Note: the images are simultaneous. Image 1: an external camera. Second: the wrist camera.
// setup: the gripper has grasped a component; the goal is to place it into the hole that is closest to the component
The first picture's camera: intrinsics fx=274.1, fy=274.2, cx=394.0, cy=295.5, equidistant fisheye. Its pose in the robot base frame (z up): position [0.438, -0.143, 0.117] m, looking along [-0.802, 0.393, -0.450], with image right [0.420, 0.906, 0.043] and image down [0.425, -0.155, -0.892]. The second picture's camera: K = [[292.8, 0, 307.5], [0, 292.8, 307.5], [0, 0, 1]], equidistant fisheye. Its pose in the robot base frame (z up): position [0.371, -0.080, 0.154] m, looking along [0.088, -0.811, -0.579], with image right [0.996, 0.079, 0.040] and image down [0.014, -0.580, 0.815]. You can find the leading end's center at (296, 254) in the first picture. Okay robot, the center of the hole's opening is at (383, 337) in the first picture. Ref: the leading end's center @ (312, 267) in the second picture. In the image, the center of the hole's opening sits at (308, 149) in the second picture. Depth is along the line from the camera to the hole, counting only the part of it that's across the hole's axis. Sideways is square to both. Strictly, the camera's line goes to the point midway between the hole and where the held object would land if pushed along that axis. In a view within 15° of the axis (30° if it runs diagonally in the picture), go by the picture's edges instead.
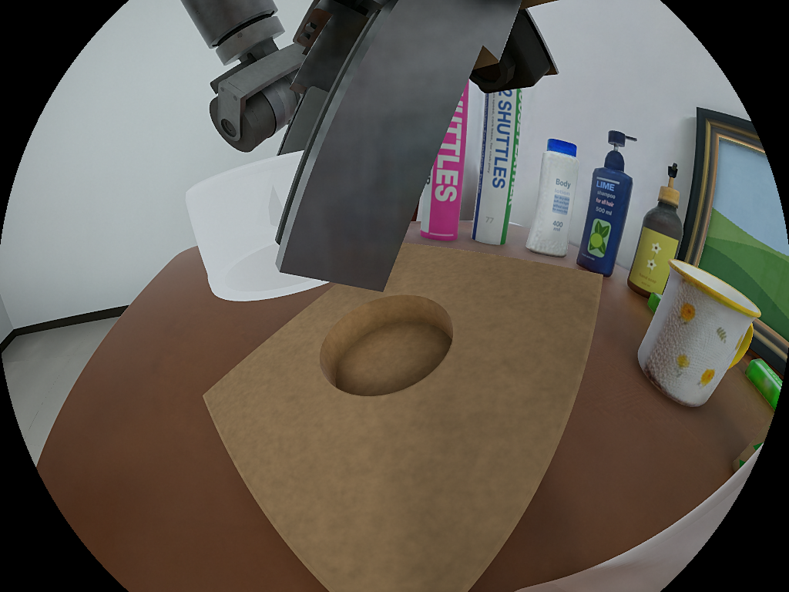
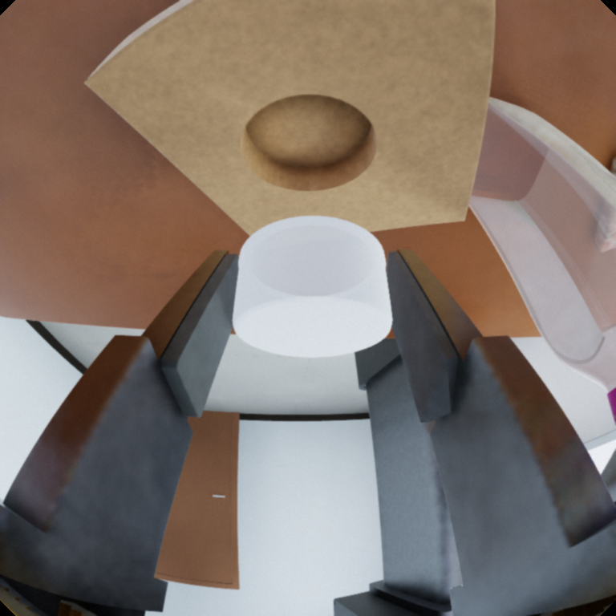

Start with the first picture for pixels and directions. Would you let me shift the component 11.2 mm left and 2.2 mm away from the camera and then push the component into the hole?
Not yet. That move goes the wrong way. Tilt the component's back end 10.3° left and 2.3° towards the camera, pivoting on its leading end. Shift the component 11.2 mm right and 2.2 mm away from the camera. Then slide it straight in.
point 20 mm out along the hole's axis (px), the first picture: (360, 281)
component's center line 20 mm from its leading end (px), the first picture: (277, 164)
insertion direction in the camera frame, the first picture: [0.26, 0.79, 0.55]
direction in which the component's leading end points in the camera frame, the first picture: [0.11, 0.87, 0.48]
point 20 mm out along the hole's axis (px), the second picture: (309, 200)
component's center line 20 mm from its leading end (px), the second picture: (312, 334)
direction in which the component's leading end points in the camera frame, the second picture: [0.00, -0.89, 0.45]
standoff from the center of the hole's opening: 34.1 mm
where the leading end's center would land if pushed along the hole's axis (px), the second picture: (310, 174)
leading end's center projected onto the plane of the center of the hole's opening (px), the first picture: (350, 358)
